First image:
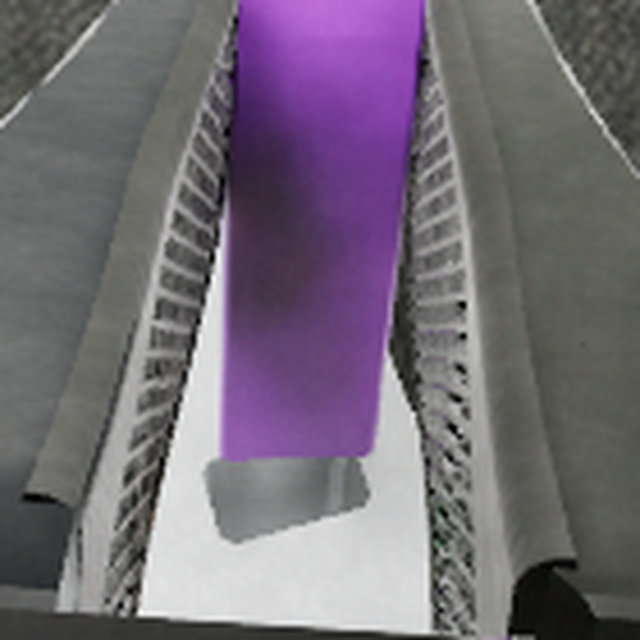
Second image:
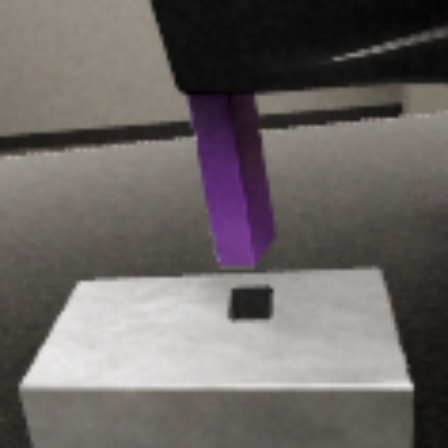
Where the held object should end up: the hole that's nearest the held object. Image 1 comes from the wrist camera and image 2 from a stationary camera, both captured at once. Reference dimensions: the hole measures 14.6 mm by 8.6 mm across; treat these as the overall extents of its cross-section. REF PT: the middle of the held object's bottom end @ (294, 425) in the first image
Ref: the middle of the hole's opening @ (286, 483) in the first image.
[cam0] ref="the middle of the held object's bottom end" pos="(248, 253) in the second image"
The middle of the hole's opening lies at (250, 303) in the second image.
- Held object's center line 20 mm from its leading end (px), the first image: (305, 280)
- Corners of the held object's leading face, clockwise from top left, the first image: (215, 388), (369, 385), (376, 463), (216, 466)
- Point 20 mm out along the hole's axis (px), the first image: (296, 366)
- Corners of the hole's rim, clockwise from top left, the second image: (230, 287), (273, 285), (271, 320), (225, 321)
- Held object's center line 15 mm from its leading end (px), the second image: (235, 180)
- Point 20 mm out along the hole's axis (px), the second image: (242, 209)
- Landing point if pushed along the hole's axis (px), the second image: (251, 302)
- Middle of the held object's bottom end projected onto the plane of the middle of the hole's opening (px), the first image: (289, 485)

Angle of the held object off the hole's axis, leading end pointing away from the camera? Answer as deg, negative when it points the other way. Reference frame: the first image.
-5

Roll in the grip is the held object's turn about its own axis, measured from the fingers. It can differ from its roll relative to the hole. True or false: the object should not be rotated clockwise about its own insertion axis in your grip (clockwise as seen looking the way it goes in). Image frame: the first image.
False

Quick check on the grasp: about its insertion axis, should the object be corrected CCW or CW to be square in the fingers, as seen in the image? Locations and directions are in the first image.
CW

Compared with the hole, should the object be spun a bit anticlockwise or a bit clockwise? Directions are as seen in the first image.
anticlockwise
